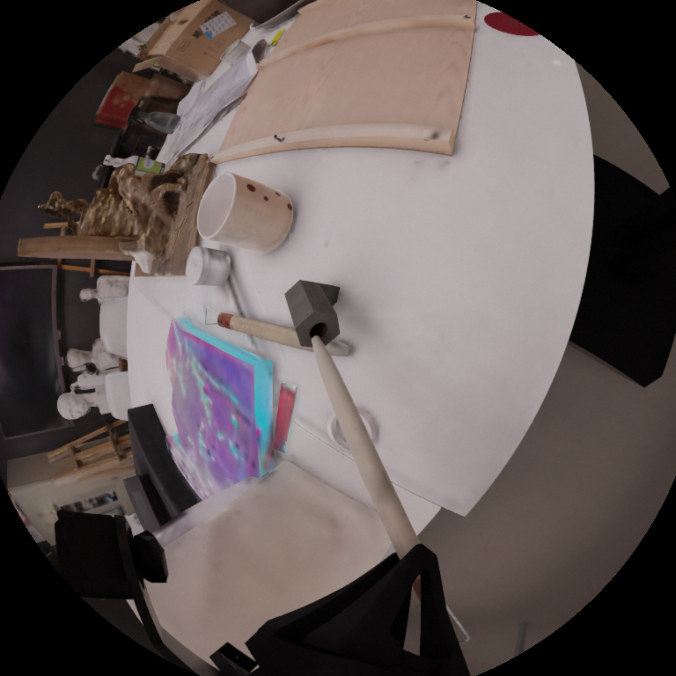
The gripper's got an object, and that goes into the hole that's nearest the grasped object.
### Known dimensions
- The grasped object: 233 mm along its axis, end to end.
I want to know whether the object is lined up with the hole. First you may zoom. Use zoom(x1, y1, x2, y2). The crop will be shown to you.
zoom(260, 300, 360, 400)
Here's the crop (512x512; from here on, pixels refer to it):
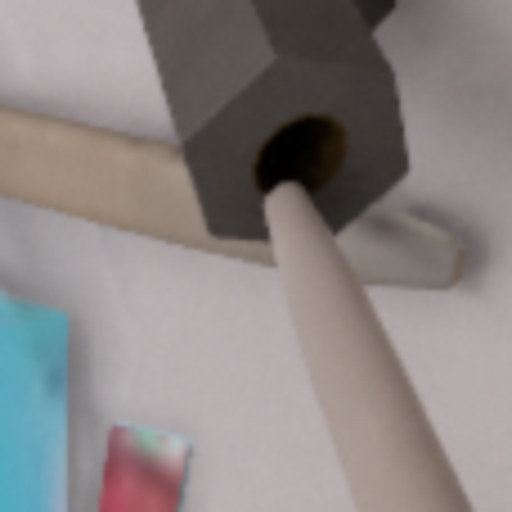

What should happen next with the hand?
Tilt the object's back end 6° toward the viewer, pivoting on its leading end. Shift the object 4.8 mm to the right and 4.1 mm toward the viewer. Then guide it straight in.

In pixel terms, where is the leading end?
[281, 194]

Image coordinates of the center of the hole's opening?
[300, 158]

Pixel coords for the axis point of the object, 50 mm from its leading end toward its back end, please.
[391, 454]

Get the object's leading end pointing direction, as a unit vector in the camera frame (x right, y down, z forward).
[-0.34, -0.68, 0.65]

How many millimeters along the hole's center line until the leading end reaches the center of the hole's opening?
1.2 mm

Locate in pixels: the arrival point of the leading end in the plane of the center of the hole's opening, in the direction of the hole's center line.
[279, 189]
